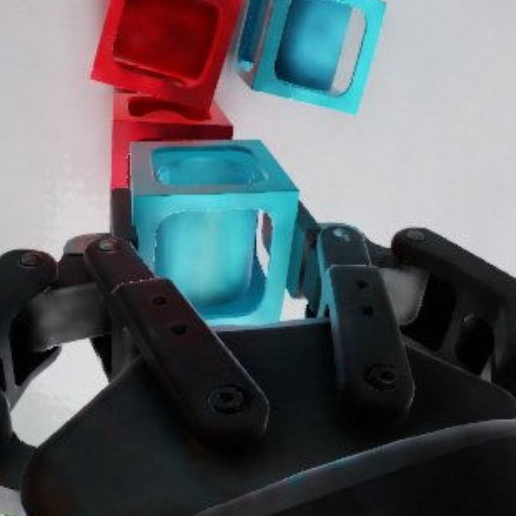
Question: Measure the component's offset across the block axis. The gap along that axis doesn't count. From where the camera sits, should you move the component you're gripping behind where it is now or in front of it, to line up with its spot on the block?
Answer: In front
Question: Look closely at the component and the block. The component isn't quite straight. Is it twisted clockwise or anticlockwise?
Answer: anticlockwise
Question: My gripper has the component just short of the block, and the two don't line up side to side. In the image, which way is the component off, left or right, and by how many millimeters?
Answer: Right, 6.2 mm
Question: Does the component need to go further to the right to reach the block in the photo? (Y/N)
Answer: N
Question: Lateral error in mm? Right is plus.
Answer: 6.2 mm
